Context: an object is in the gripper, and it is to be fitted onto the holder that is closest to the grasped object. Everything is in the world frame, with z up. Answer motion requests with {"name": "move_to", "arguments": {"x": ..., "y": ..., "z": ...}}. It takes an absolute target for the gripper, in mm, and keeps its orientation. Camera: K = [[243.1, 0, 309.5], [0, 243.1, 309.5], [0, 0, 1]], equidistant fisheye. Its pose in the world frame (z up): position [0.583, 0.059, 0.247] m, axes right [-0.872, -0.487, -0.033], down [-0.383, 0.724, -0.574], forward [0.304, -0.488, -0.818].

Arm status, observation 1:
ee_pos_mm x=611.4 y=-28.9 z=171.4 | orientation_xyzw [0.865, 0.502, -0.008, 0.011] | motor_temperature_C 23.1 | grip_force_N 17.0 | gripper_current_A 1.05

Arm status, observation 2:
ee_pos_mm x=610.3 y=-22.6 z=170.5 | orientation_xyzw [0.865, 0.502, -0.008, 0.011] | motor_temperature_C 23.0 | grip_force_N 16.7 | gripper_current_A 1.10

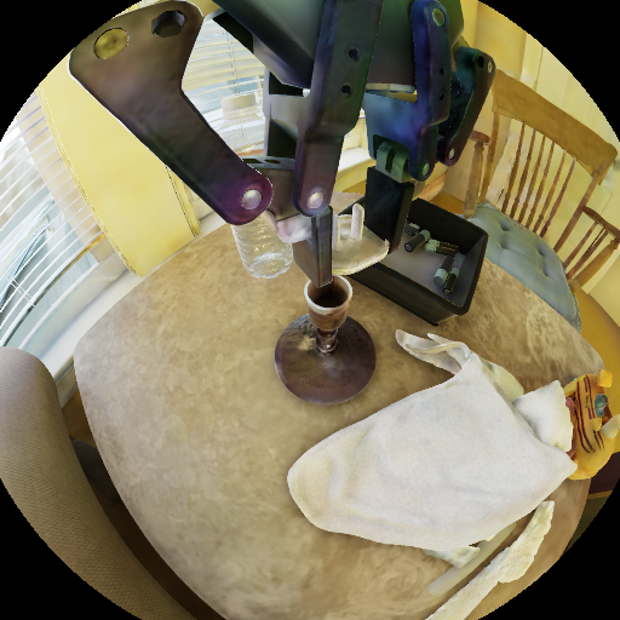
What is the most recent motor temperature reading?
23.0 C
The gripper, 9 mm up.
{"name": "move_to", "arguments": {"x": 610.3, "y": -22.6, "z": 179.5}}
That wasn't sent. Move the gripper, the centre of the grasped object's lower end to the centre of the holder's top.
{"name": "move_to", "arguments": {"x": 619.4, "y": -25.8, "z": 128.3}}
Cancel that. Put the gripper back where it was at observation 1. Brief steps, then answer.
Now at x=610.3 y=-22.6 z=170.5
Move by x=1.1 y=-6.3 z=0.9
x: 610.3 + 1.1 = 611.4
y: -22.6 - 6.3 = -28.9
z: 170.5 + 0.9 = 171.4
=> {"name": "move_to", "arguments": {"x": 611.4, "y": -28.9, "z": 171.4}}
